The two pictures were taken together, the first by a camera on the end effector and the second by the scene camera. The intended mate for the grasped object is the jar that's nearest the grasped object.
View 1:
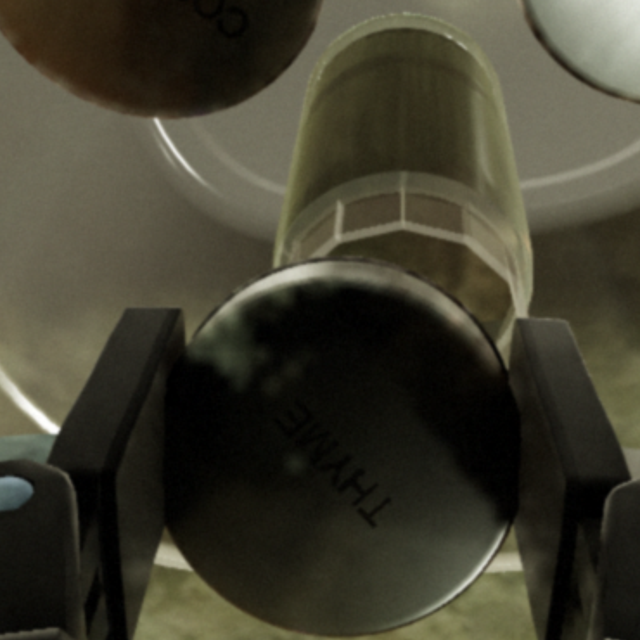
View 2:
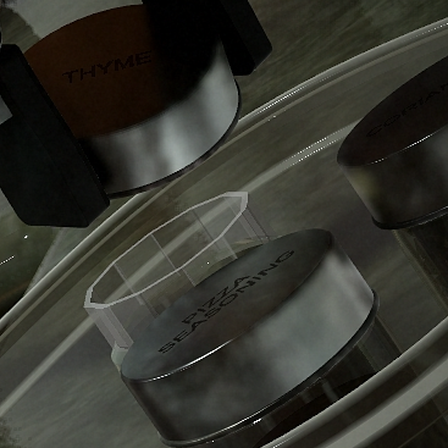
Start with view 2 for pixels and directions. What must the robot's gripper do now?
Tilt the grasped object's back end 13° left and 22° farther from the camera, pivoting on its leading end. Move the grasped object 7 mm left and 3 mm closer to the camera. Then guide it straight on.
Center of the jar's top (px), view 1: (400, 332)
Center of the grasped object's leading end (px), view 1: (341, 427)
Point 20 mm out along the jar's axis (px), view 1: (400, 422)
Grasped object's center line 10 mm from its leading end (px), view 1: (337, 451)
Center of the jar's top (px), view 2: (165, 249)
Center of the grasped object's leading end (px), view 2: (128, 129)
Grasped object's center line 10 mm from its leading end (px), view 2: (113, 87)
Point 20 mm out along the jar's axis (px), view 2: (107, 164)
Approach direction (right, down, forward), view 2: [0.56, 0.80, 0.22]
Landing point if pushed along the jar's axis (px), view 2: (194, 225)
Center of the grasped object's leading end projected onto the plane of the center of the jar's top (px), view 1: (349, 325)

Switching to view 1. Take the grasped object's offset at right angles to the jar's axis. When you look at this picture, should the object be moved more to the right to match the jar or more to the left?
right

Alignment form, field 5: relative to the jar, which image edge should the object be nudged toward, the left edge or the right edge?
Right edge
